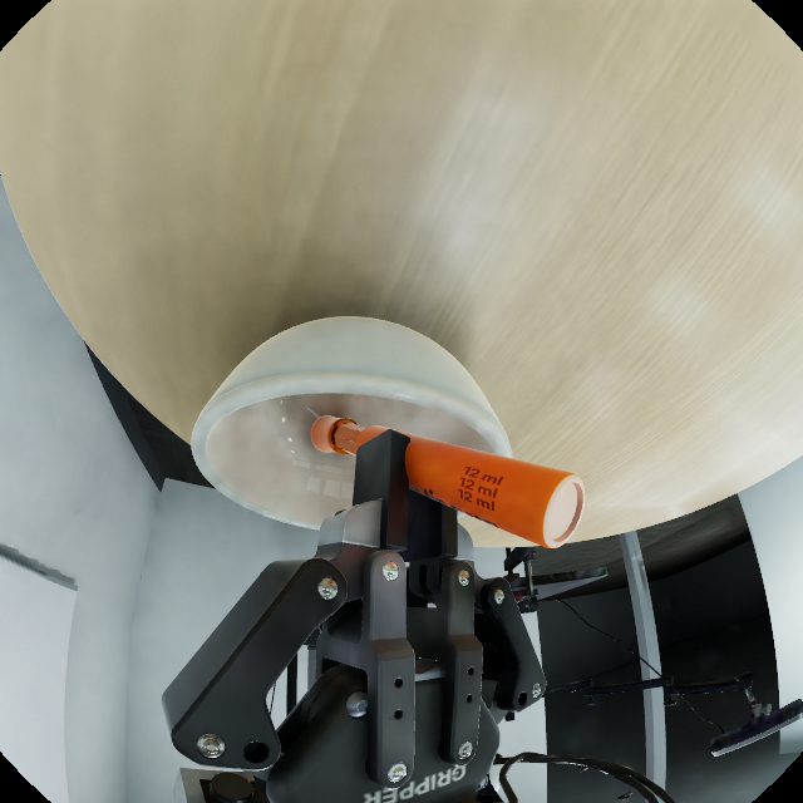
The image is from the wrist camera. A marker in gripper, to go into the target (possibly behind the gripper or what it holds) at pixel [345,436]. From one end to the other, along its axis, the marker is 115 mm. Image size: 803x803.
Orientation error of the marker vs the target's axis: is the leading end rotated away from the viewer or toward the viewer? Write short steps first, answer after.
Leading end at (347, 437)
50 mm back along its center line: (405, 458)
If it were straight, that would be at (402, 443)
The difference has a component of 5.9 px away from the viewer
At about 2.44 px/mm, that's 5.9 / 2.44 = 2.4 mm
Its back end leans asin(2.4 / 50) = 3° that way, so its leading end points toward the viewer
Answer: Toward
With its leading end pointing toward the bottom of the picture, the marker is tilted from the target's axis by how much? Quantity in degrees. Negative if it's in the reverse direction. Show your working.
Leading end at (347, 437)
50 mm back along its center line: (405, 458)
If it were straight, that would be at (402, 443)
The difference has a component of 14.3 px toward the bottom of the picture
At about 2.86 px/mm, that's 14.3 / 2.86 = 5.0 mm
Its back end leans asin(5.0 / 50) = 6° that way, so its leading end points toward the top of the picture
Answer: -6
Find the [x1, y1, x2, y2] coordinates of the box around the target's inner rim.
[331, 420, 360, 451]
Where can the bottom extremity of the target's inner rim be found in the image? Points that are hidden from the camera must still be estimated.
(343, 452)
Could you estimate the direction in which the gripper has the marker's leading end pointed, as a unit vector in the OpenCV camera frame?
[-0.54, -0.07, 0.84]
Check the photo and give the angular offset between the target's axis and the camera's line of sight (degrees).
22°
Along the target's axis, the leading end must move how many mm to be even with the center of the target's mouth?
1.8 mm
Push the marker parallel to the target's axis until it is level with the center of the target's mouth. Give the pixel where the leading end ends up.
(345, 436)
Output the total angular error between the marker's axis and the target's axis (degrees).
6°
